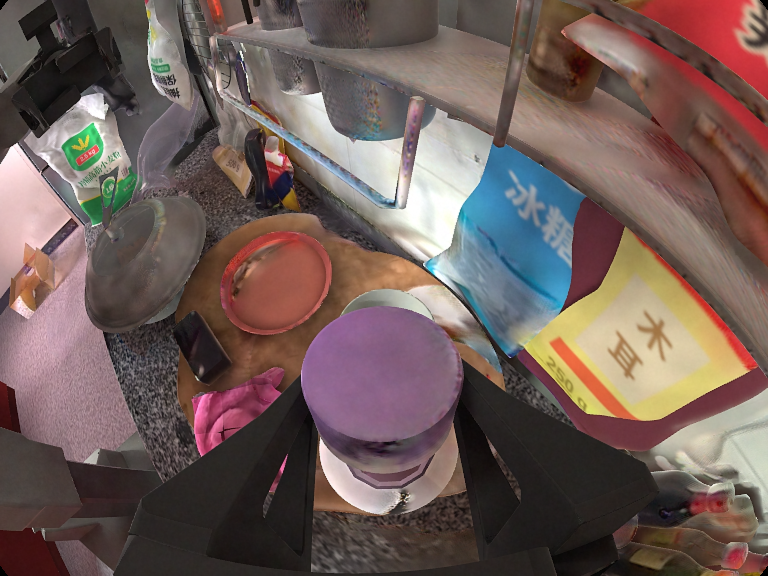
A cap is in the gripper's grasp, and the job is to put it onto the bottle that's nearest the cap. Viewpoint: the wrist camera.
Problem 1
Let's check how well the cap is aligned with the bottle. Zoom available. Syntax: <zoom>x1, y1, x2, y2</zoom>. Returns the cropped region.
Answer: <zoom>280, 310, 500, 530</zoom>
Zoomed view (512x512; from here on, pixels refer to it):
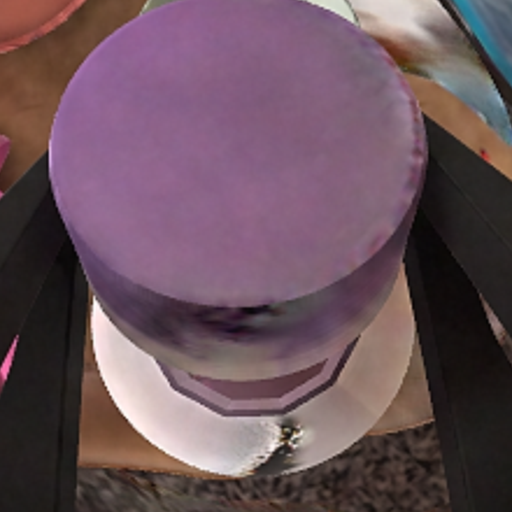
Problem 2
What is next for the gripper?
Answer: Swing the cap's top 16° down in the image, pivoting on its bottom. Move the cap 0.8 mm right and 12.0 mm down in the image. Then push it straight on.
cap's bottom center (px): (241, 224)
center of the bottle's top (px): (251, 311)
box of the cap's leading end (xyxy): [80, 92, 403, 381]
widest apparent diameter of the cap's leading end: 324 px
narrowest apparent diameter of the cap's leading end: 287 px
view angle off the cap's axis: 25°
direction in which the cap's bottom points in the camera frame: [0.02, 0.72, 0.70]
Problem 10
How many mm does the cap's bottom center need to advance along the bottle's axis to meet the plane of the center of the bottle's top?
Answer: Hard to tell when looking along the axis: probably 23 to 39 mm. A look from the side would help.
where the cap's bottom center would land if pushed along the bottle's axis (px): (246, 250)
